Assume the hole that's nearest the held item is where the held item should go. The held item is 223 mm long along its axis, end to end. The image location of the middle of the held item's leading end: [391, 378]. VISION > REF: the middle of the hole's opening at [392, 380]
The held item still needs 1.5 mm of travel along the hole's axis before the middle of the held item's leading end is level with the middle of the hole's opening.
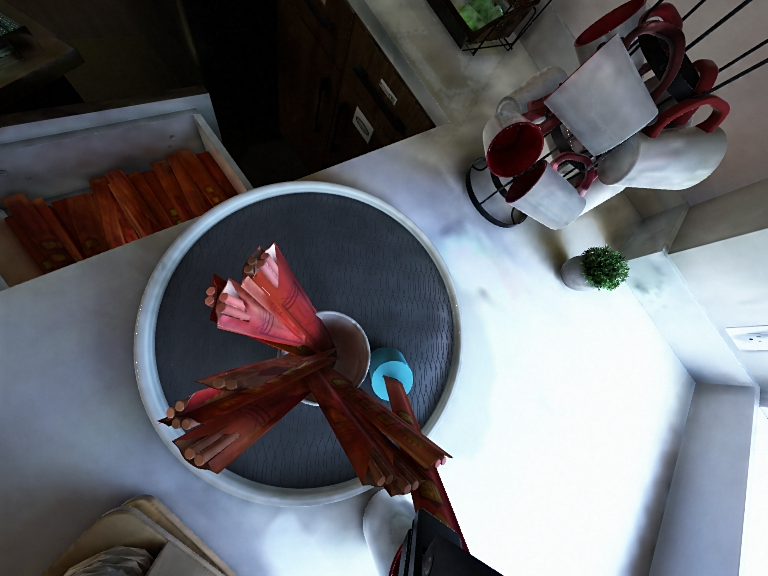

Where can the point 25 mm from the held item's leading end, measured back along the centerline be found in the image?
[394, 386]

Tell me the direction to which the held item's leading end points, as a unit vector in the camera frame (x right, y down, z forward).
[-0.09, -0.02, 1.00]

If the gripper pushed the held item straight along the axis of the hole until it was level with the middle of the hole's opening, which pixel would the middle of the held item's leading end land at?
[391, 377]

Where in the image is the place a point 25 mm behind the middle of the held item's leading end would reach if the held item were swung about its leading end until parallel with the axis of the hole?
[395, 387]

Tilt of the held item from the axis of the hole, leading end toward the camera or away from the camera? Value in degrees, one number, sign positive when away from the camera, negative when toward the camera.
+5

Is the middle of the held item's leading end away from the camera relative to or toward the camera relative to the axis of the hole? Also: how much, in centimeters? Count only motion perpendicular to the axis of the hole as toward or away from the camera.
0.5 cm toward

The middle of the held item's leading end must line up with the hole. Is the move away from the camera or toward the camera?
Away
